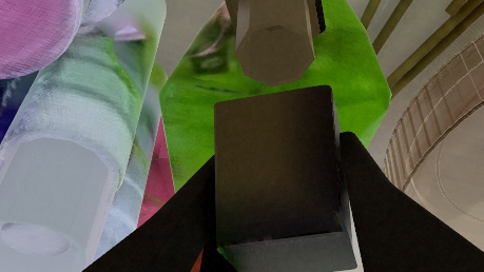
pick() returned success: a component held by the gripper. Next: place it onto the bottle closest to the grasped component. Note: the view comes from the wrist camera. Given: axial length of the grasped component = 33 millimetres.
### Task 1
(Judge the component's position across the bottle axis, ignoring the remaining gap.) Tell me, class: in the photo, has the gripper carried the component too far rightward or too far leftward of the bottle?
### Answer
It has carried it too far rightward.

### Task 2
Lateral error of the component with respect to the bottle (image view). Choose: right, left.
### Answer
Right

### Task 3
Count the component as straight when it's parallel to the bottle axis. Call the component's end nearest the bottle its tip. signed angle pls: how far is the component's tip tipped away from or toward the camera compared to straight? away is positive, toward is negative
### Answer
-15°

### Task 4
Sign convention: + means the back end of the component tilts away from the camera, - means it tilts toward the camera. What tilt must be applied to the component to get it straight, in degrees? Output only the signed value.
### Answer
-15
